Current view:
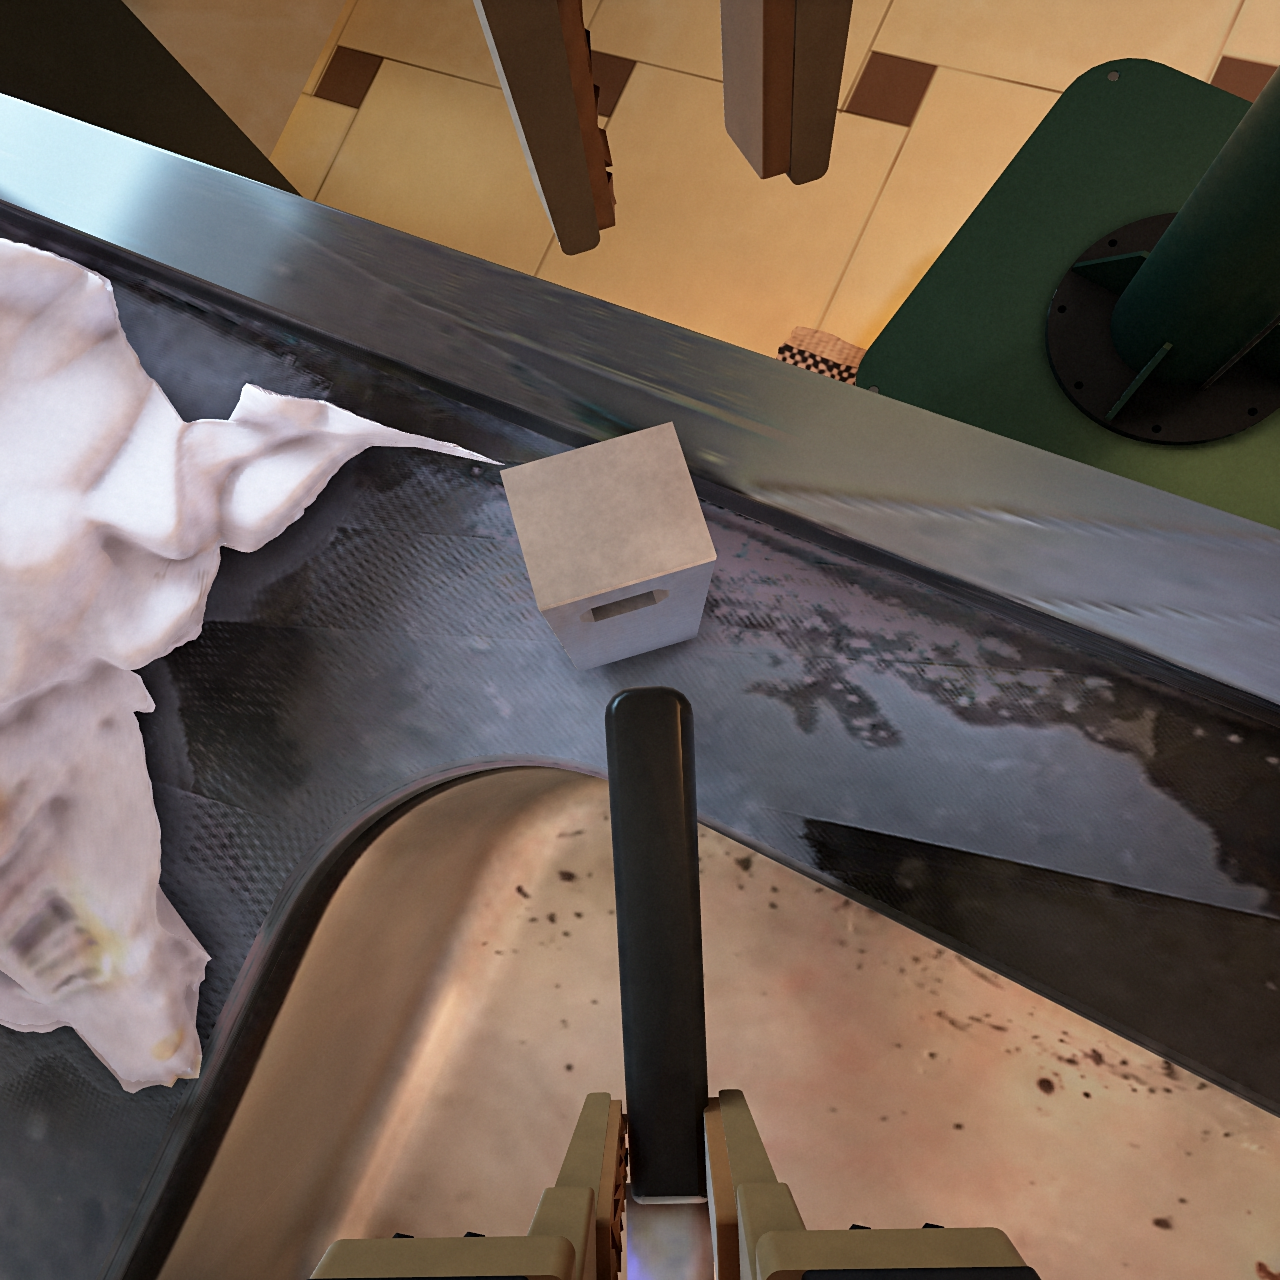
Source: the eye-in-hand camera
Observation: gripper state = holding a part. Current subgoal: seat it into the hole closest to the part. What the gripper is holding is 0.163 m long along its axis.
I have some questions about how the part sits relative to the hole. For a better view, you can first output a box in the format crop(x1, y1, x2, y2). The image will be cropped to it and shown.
crop(320, 440, 910, 1030)
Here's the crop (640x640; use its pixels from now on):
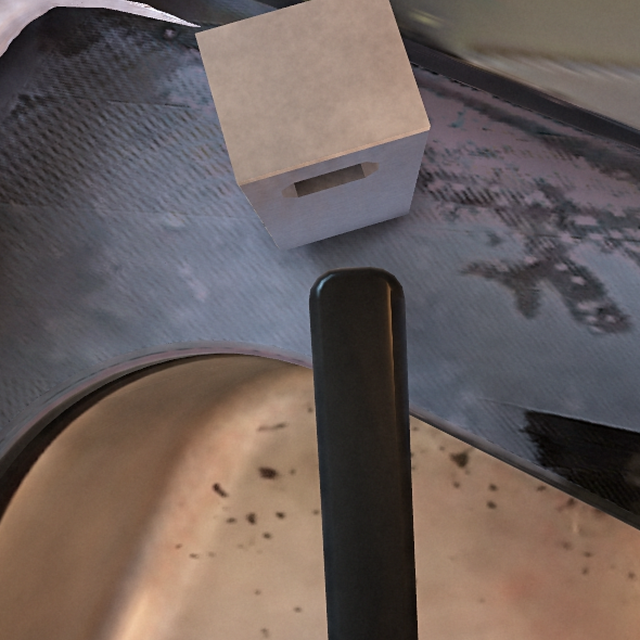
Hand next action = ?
Swing the part's back end 14° right and 4° away from the camera, pivoting on its leading end. Then guide it straight in.
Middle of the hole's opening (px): x=330, y=180
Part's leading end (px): x=354, y=269
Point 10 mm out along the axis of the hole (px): x=345, y=229
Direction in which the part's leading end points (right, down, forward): [-0.04, -0.97, 0.26]
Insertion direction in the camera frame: [-0.29, -0.94, 0.19]
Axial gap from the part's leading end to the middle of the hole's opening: 17.7 mm
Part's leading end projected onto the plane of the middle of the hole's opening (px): x=328, y=181
